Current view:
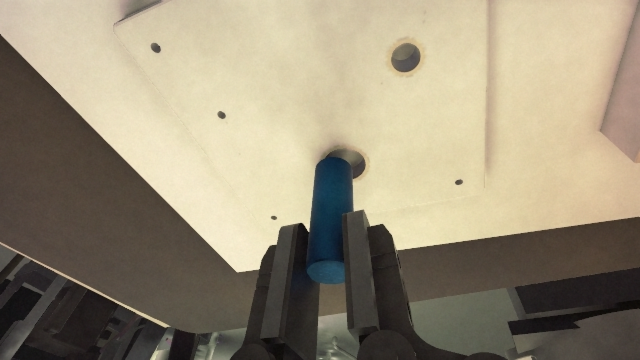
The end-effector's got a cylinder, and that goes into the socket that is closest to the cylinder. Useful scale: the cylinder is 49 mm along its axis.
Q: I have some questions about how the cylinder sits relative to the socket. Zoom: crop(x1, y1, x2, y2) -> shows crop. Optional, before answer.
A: crop(280, 110, 480, 310)
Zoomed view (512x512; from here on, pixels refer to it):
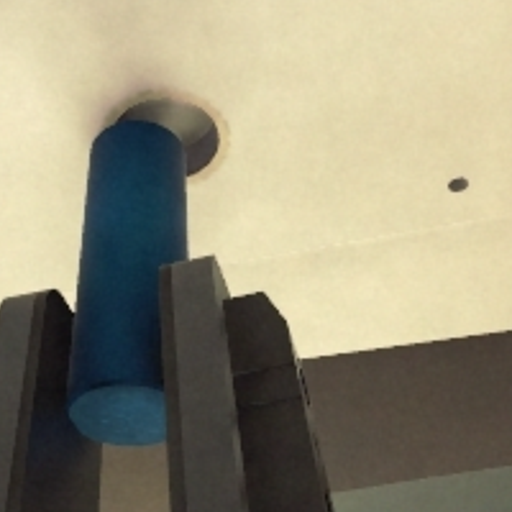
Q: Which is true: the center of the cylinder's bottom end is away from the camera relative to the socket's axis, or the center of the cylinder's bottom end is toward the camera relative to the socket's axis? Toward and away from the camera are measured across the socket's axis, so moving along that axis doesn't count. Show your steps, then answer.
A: Leading end at (137, 154), socket at (164, 142)
Gap along the axis ≈ 0.6 mm
Pushed straight in, it lands at (137, 151)
Its miss has a component of 10.3 px away from the camera
Scale that way ≈ 4.51 px/mm
Offset = 10.3 / 4.51 = 2.3 mm
=> away
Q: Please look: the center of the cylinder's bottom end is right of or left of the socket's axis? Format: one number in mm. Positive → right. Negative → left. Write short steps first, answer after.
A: Leading end at (137, 154), socket at (164, 142)
Gap along the axis ≈ 0.6 mm
Pushed straight in, it lands at (137, 151)
Its miss has a component of 26.5 px left
Scale that way ≈ 5.97 px/mm
Offset = 26.5 / 5.97 = 4.4 mm
=> -4.4
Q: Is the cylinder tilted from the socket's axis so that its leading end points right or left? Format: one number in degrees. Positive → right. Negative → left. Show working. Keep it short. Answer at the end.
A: Leading end at (137, 154)
30 mm back along its center line: (133, 294)
If it were straight, that would be at (130, 295)
The difference has a component of 3.1 px right
At about 7.12 px/mm, that's 3.1 / 7.12 = 0.4 mm
Its tail end leans asin(0.4 / 30) = 1° that way, so its leading end points left
=> -1
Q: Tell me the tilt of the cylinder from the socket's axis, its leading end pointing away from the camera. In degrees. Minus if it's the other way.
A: 0
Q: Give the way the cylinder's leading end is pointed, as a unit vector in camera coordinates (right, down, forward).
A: [0.05, -0.68, 0.73]
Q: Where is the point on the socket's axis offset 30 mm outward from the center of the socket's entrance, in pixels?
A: (162, 282)
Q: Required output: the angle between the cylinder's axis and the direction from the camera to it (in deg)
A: 41 degrees
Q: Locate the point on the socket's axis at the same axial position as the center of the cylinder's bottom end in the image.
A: (164, 144)
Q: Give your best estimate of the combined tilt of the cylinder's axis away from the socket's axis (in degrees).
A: 1 degree
